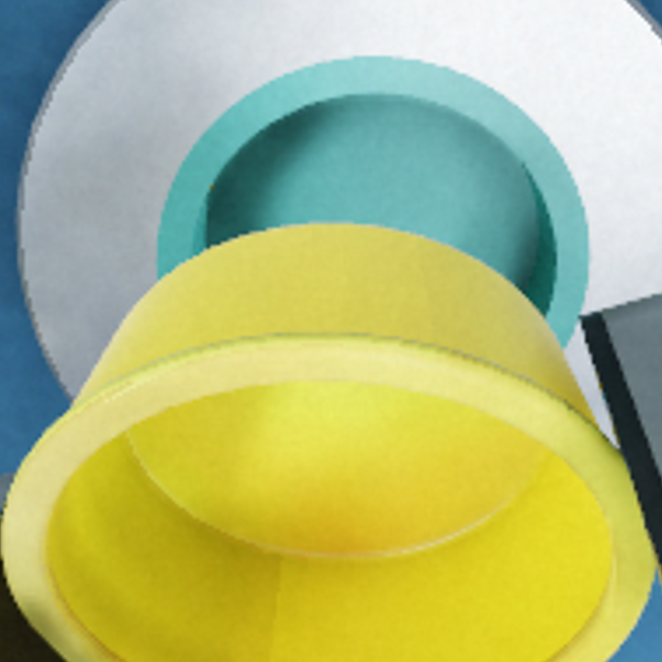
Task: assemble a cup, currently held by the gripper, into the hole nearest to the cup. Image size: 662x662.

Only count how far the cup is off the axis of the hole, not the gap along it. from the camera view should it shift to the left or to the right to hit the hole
to the right
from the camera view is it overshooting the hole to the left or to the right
to the left
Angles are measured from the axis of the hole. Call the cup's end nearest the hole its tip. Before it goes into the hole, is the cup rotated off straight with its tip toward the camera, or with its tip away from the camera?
It's rotated with its tip toward the camera.
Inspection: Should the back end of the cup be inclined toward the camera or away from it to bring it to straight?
The back end should be inclined 13° toward the camera.
